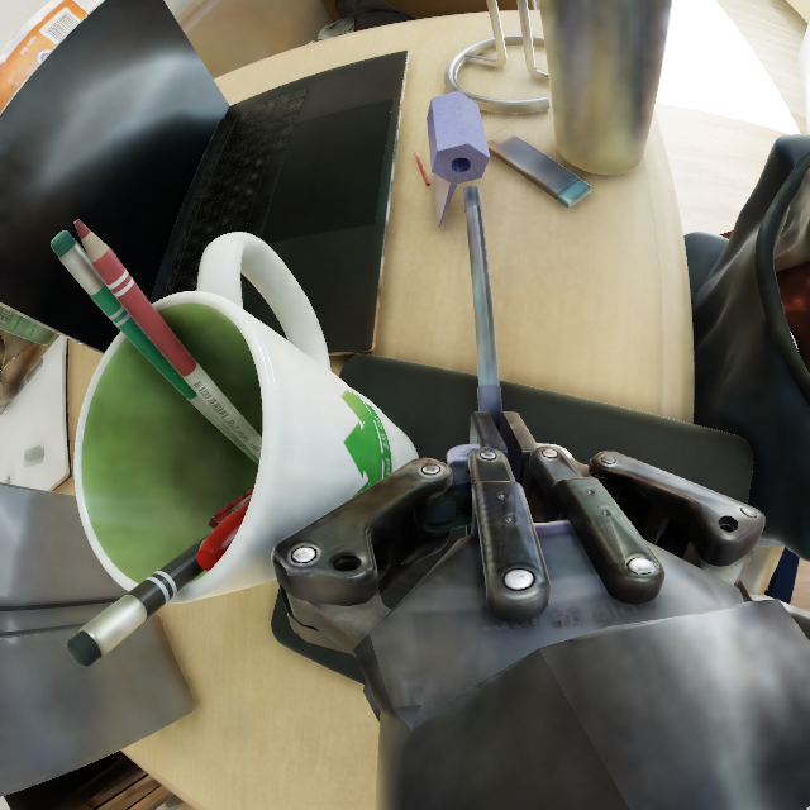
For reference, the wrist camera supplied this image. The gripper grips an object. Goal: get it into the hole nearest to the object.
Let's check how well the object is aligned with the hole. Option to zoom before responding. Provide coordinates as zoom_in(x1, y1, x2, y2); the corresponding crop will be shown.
zoom_in(390, 120, 520, 250)
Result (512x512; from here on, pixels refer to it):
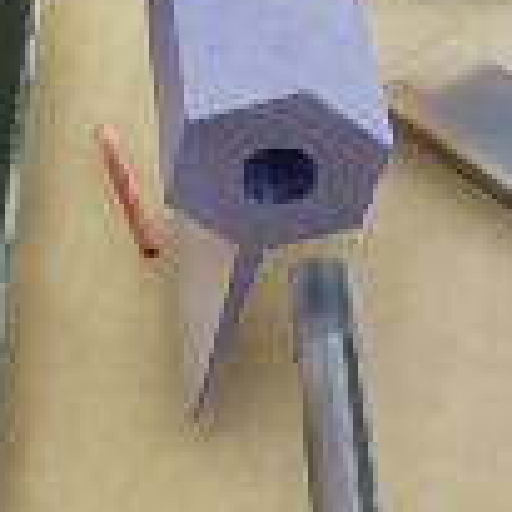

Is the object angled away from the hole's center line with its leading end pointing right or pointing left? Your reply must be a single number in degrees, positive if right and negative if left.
+1

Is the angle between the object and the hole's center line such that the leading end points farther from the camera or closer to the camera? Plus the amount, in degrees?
1° closer

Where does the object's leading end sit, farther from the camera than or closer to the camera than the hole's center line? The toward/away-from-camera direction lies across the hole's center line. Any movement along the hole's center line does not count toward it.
Closer

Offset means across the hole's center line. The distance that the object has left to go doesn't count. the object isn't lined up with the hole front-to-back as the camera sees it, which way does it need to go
back, away from the camera
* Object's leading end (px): (318, 271)
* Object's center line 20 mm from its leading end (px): (332, 382)
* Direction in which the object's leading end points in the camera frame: [-0.01, -0.98, 0.22]
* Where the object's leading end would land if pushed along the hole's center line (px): (301, 159)
